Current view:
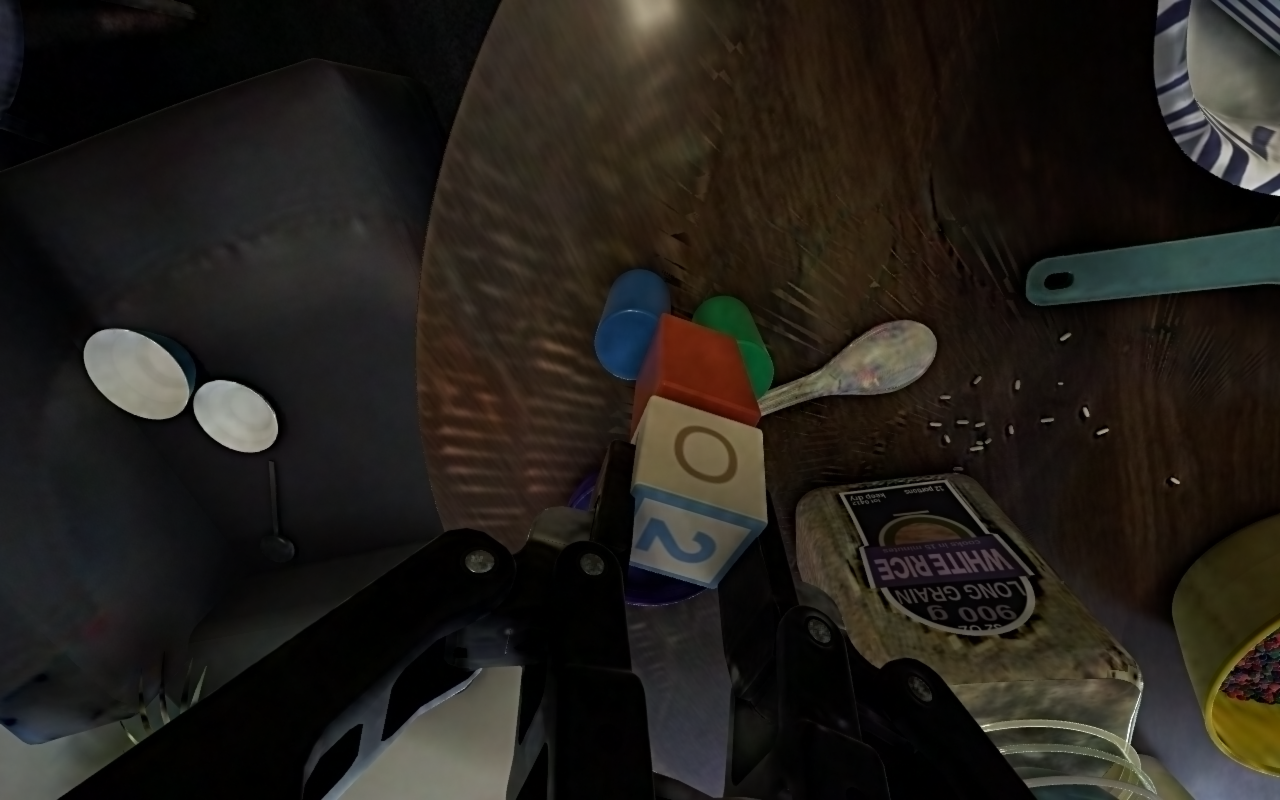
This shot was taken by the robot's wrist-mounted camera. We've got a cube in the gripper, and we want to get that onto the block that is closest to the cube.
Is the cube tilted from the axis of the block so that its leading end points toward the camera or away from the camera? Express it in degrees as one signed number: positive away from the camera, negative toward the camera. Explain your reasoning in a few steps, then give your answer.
Leading end at (687, 448)
30 mm back along its center line: (679, 541)
If it were straight, that would be at (692, 521)
The difference has a component of 22.6 px away from the camera
At about 3.43 px/mm, that's 22.6 / 3.43 = 6.6 mm
Its rear end leans asin(6.6 / 30) = 13° that way, so its leading end points toward the camera
Final answer: -13
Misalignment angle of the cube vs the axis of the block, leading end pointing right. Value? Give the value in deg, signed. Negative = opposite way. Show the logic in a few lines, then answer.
Leading end at (687, 448)
30 mm back along its center line: (679, 541)
If it were straight, that would be at (692, 521)
The difference has a component of 15.3 px left
At about 4.42 px/mm, that's 15.3 / 4.42 = 3.5 mm
Its rear end leans asin(3.5 / 30) = 7° that way, so its leading end points right
Final answer: 7
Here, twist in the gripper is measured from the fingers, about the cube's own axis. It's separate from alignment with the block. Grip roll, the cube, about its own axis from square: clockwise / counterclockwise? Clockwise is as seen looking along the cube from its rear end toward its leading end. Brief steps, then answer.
Across its leading end, its midline runs from (634, 431) to (739, 464)
Square in the fingers, that would run from (634, 430) to (738, 465)
So it's rolled about 2° counterclockwise
Final answer: Counterclockwise
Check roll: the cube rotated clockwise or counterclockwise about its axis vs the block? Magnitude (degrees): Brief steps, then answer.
Across its leading end, its midline runs from (634, 431) to (739, 464)
Matched to the block, that would run from (634, 430) to (739, 465)
So it's rolled about 1° counterclockwise
Final answer: Counterclockwise, 1 deg
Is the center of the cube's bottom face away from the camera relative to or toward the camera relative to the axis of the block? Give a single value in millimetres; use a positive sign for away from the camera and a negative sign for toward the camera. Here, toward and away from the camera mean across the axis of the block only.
-0.9
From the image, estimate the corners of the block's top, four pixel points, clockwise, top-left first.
(661, 379), (764, 414), (720, 496), (625, 466)
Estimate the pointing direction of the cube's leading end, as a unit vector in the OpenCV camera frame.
[0.13, -0.65, 0.75]
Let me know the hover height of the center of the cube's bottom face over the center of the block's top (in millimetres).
4.8 mm
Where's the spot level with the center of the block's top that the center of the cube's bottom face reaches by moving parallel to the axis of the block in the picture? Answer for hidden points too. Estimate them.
(686, 439)
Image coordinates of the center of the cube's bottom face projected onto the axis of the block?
(693, 450)
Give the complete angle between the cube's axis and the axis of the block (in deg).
14 deg
